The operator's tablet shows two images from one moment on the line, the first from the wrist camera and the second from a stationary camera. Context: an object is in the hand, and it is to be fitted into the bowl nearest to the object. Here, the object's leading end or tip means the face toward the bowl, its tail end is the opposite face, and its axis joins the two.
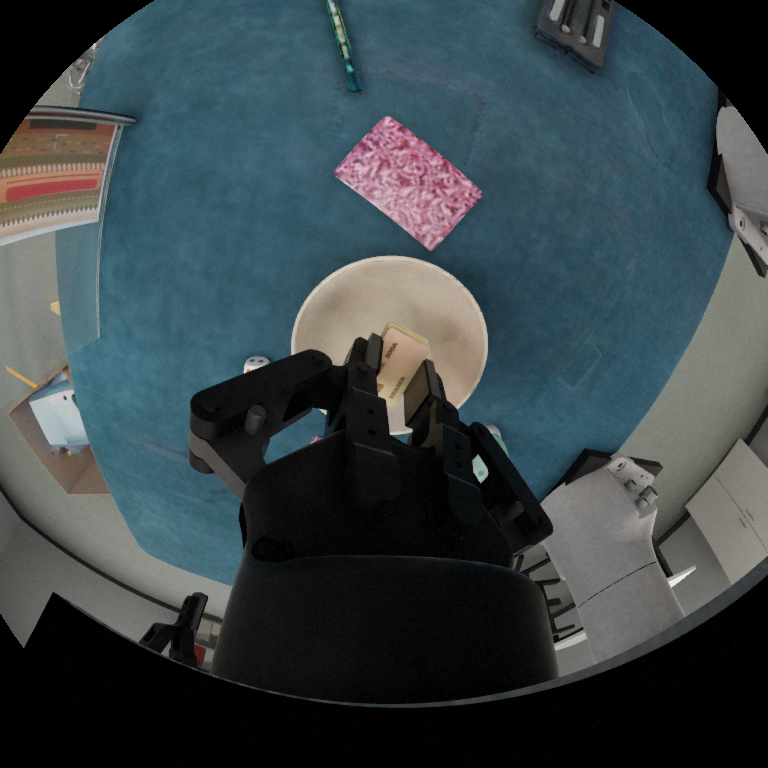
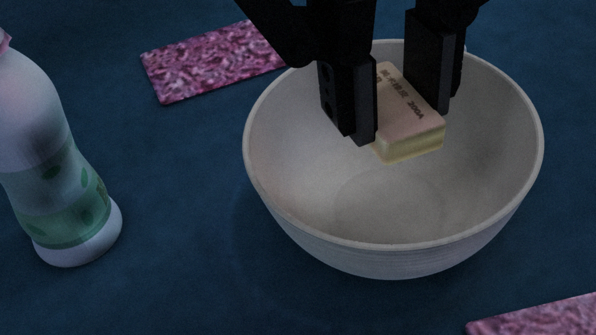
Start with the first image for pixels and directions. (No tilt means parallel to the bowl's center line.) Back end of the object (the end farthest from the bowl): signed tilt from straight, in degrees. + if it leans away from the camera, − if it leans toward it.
-2°
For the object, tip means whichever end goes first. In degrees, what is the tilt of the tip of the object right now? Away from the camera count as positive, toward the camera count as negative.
+2°
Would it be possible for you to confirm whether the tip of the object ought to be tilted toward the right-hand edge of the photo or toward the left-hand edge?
It ought to be tilted toward the left-hand edge.
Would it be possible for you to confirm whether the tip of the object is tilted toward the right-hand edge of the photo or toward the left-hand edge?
It is tilted toward the right-hand edge.
